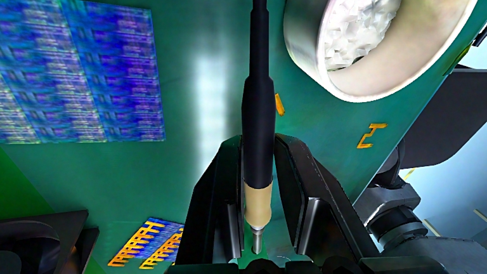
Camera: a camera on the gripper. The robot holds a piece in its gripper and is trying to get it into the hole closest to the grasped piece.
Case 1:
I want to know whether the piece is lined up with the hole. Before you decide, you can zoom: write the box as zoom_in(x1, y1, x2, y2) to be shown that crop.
zoom_in(200, 174, 300, 274)
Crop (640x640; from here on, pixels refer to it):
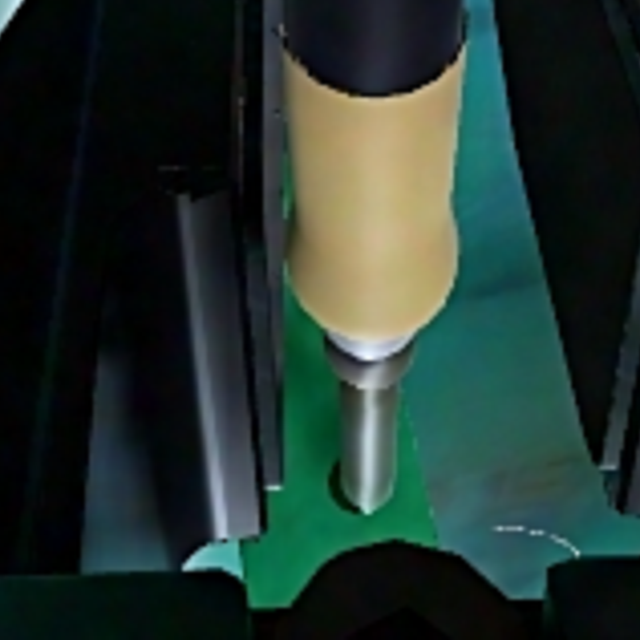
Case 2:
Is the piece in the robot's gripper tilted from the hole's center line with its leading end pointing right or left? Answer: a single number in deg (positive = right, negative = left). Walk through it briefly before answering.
Leading end at [367, 509]
50 mm back along its center line: [369, 365]
If it were straight, that would be at [368, 351]
The difference has a component of 0.7 px right
At about 7.72 px/mm, that's 0.7 / 7.72 = 0.1 mm
Its back end leans asin(0.1 / 50) = 0° that way
Answer: 0
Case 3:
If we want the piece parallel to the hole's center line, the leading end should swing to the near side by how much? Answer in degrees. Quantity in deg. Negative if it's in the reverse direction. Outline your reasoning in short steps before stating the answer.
Leading end at [367, 509]
50 mm back along its center line: [369, 365]
If it were straight, that would be at [368, 351]
The difference has a component of 13.6 px to the near side
At about 7.63 px/mm, that's 13.6 / 7.63 = 1.8 mm
Its back end leans asin(1.8 / 50) = 2° that way, so its leading end points to the far side
Answer: 2
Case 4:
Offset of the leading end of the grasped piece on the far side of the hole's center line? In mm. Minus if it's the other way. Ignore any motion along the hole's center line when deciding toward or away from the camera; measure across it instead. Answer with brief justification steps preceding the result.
Leading end at [367, 509], hole at [355, 483]
Gap along the axis ≈ 1.9 mm
Pushed straight in, it lands at [367, 514]
Its miss has a component of 31.2 px to the near side
Scale that way ≈ 6.84 px/mm
Offset = 31.2 / 6.84 = 4.6 mm
Answer: -4.6
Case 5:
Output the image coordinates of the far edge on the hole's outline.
[355, 453]
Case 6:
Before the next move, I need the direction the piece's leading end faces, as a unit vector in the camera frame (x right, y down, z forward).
[0.04, 0.76, 0.65]
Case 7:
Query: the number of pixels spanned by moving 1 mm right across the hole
6.3
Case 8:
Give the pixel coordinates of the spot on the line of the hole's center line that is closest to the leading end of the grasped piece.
[355, 477]
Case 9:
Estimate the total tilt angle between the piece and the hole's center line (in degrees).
2°
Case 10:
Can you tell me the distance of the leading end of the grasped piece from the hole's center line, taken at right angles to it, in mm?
4.9 mm
